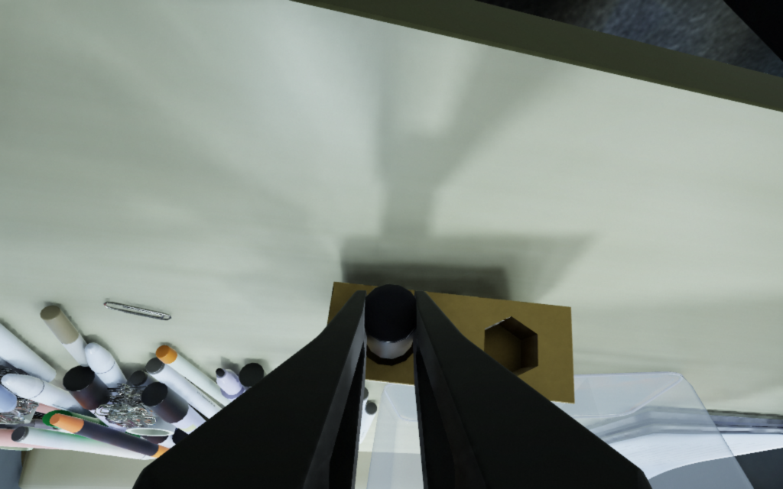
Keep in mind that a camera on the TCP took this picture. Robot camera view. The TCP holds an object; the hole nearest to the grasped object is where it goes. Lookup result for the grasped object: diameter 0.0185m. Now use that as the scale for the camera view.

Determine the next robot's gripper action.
It's lined up and straight, so push it straight in.
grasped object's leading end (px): (389, 333)
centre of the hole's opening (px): (388, 333)
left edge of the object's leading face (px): (364, 333)
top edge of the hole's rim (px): (388, 302)
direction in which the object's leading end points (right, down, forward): [-0.01, 0.33, 0.94]
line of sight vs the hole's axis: 7 degrees

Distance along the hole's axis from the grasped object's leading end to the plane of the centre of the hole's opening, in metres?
Hard to tell from nearly end-on: about 0.0000 to 0.0120 m. A look from the side would help.
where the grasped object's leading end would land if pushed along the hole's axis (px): (389, 333)
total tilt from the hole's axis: 1 degree
